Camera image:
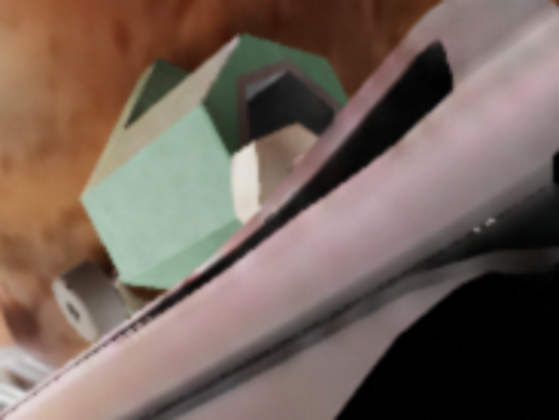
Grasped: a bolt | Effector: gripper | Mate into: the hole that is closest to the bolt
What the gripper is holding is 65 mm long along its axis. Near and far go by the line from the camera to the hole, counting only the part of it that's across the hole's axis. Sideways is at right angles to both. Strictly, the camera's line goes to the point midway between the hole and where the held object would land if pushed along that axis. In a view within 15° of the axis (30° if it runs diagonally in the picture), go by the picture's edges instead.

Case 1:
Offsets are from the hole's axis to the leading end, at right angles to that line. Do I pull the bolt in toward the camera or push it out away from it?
Push it out away from the camera, 11.6 mm.

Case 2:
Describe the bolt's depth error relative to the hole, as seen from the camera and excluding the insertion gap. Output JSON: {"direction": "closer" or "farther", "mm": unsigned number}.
{"direction": "closer", "mm": 11.6}

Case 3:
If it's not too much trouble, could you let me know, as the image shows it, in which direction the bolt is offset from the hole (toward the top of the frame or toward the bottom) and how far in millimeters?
Toward the bottom of the frame, 7.1 mm

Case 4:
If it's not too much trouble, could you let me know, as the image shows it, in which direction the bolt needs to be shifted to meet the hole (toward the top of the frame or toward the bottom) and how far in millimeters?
Toward the top of the frame, 7.1 mm
